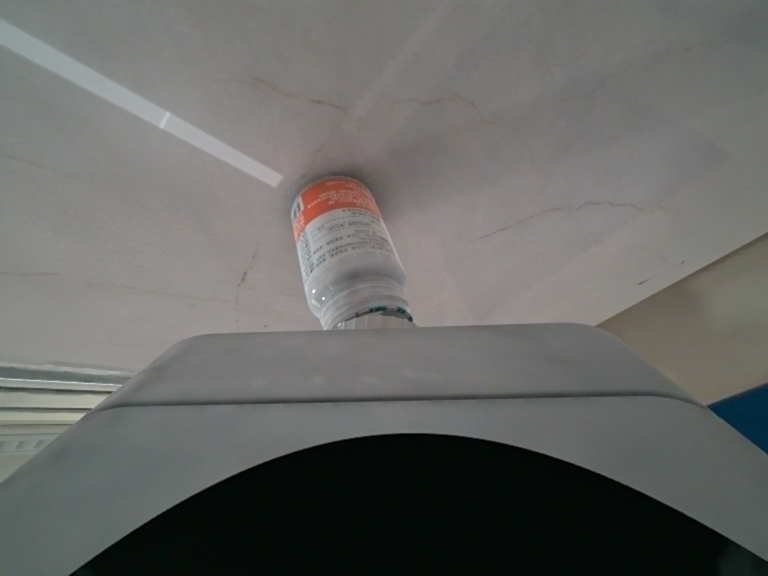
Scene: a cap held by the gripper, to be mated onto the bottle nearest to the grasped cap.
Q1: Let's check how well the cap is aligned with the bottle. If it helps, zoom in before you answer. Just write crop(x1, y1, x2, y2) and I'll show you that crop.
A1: crop(300, 250, 480, 430)
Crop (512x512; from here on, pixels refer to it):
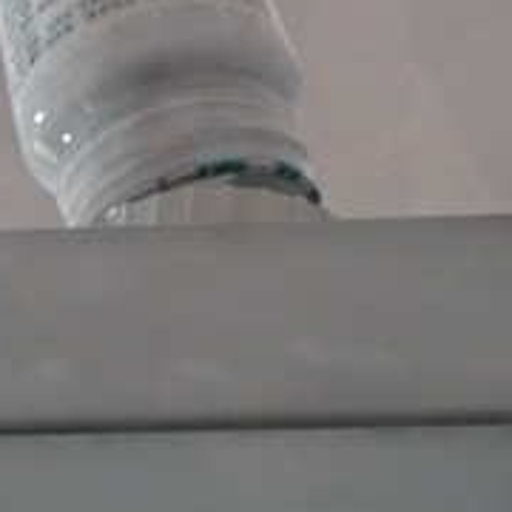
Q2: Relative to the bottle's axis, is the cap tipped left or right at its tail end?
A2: Left
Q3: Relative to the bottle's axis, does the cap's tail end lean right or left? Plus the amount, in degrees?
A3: Left, 15°
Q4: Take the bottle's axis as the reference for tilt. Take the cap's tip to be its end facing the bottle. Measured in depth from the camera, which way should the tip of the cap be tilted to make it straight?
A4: Toward the camera
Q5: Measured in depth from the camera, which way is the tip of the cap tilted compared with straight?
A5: Away from the camera
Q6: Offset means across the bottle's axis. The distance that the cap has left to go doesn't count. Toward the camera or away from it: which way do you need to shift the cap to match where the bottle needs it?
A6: Away
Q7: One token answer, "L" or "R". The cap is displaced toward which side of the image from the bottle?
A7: R
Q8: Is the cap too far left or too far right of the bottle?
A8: right
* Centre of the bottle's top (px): (203, 240)
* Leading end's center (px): (223, 285)
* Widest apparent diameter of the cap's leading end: 314 px
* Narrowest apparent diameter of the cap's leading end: 182 px
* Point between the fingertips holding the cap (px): (225, 283)
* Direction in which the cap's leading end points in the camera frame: [0.01, -0.71, 0.70]
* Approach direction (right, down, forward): [-0.28, -0.78, 0.57]
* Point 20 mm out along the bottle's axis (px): (243, 373)
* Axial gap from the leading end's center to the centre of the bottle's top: 8.1 mm
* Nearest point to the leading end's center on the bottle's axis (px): (218, 291)
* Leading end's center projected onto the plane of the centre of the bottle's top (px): (208, 234)
